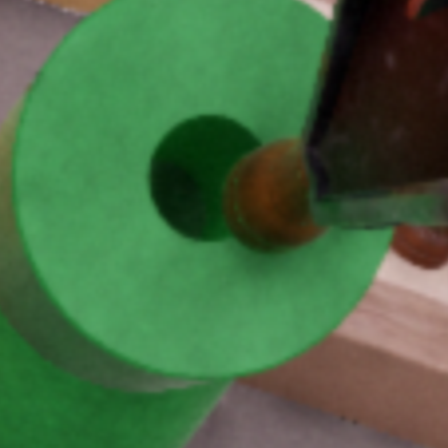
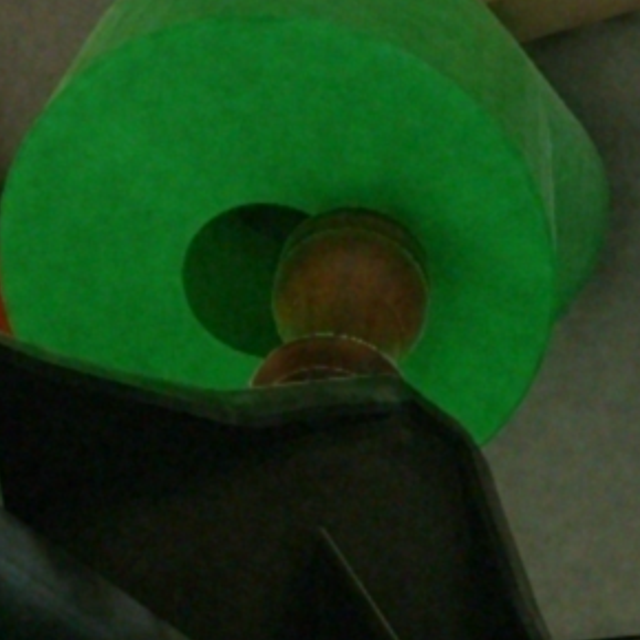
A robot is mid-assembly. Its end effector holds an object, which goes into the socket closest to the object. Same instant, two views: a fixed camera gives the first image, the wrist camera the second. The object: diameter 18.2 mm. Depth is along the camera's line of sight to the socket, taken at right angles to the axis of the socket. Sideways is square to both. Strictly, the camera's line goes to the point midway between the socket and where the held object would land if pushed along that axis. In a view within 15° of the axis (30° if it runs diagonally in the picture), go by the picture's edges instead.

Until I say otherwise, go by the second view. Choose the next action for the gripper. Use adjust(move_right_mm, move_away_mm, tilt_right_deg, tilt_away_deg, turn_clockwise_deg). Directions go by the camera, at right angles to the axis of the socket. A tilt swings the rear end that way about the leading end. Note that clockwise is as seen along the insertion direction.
adjust(-9.9, 4.9, 0, 0, 0)
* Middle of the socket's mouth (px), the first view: [209, 178]
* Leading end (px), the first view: [271, 202]
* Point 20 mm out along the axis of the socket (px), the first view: [257, 148]
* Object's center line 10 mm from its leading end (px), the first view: [296, 188]
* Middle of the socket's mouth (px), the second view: [268, 282]
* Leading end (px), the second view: [355, 273]
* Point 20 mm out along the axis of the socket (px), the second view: [245, 368]
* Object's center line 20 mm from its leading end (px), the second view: [339, 360]
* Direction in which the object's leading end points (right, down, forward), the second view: [0.18, -0.39, 0.90]
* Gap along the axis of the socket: 1.8 mm
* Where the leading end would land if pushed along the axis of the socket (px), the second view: [356, 265]
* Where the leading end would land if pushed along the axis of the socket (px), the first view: [267, 204]
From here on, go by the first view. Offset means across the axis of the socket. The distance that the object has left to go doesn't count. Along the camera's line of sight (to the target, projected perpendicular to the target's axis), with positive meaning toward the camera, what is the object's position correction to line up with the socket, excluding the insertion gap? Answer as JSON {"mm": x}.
{"mm": 6.9}
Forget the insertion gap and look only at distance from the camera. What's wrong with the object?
Too far from the camera.
